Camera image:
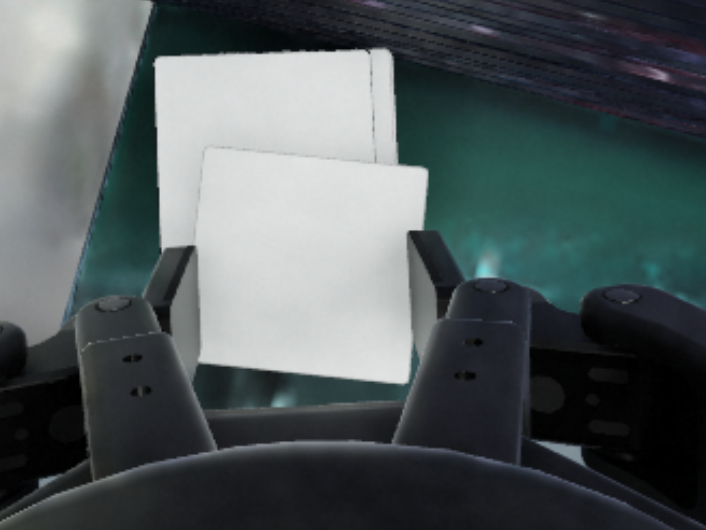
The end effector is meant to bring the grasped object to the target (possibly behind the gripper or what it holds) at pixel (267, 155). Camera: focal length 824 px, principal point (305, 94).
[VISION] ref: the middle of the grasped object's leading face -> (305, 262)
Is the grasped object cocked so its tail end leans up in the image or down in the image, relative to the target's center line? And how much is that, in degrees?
Unclear from this view: probably between 9° up and 21° down. I'd look again from closer, or from another side.
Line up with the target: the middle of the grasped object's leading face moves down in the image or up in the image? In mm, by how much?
23 mm up
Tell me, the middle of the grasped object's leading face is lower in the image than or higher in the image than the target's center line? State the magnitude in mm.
23 mm lower
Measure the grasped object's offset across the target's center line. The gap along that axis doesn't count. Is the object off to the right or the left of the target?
It's off to the right.
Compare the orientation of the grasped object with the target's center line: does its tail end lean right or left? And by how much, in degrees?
Hard to tell from this view: somewhere between 19° left and 12° right. I'd look again from closer, or from another side.
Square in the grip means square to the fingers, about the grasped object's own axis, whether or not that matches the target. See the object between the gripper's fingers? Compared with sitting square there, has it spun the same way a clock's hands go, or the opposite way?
It has spun the same way as a clock's hands, by 9°.
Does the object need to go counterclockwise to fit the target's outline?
Yes
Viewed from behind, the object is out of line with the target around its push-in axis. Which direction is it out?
Clockwise
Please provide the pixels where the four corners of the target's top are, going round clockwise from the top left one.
(151, 54), (371, 47), (381, 254), (159, 268)
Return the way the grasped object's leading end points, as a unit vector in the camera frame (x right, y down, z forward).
[0.00, 0.05, 1.00]
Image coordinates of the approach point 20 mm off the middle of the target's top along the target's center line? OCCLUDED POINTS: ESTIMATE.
(275, 157)
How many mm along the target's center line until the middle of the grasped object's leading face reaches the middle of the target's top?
Unclear from nearly end-on: about 2 to 21 mm. A look from the side would help.
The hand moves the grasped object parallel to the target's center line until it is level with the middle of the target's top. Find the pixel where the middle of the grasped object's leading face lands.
(303, 259)
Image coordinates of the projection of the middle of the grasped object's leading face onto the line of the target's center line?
(269, 156)
